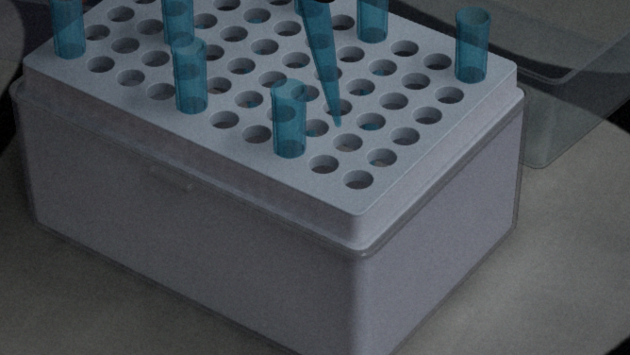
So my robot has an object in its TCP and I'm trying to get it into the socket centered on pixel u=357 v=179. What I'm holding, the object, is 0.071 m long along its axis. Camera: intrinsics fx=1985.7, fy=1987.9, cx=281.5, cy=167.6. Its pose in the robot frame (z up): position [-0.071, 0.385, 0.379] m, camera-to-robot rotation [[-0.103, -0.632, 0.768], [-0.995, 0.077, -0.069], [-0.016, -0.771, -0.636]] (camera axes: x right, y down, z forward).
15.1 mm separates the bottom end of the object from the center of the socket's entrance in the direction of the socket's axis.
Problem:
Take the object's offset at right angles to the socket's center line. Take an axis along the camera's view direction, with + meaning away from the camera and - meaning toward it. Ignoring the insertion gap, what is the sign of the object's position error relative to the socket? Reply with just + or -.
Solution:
+
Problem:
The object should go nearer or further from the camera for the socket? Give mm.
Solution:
Nearer, 2.6 mm.
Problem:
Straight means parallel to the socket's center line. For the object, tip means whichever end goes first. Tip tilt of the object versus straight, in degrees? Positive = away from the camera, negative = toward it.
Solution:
+12°
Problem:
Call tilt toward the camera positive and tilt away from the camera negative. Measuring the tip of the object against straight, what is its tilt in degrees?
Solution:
-12°
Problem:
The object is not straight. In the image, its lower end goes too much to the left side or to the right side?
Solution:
right
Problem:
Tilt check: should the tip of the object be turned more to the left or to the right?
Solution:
left
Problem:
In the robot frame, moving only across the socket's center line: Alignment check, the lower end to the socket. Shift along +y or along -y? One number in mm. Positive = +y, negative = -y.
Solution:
-4.5
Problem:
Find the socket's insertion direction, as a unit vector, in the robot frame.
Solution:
[0.00, 0.00, -1.00]
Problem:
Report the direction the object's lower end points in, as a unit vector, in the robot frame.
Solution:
[0.19, -0.16, -0.97]
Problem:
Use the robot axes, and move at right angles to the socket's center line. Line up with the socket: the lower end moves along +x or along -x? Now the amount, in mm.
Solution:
3.3 mm -x
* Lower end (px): x=338, y=125
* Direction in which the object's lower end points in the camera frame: [0.15, 0.62, 0.77]
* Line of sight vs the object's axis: 40°
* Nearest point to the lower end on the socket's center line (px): x=358, y=131
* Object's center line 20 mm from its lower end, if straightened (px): x=338, y=59
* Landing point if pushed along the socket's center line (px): x=338, y=172
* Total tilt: 14°
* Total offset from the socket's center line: 5.6 mm
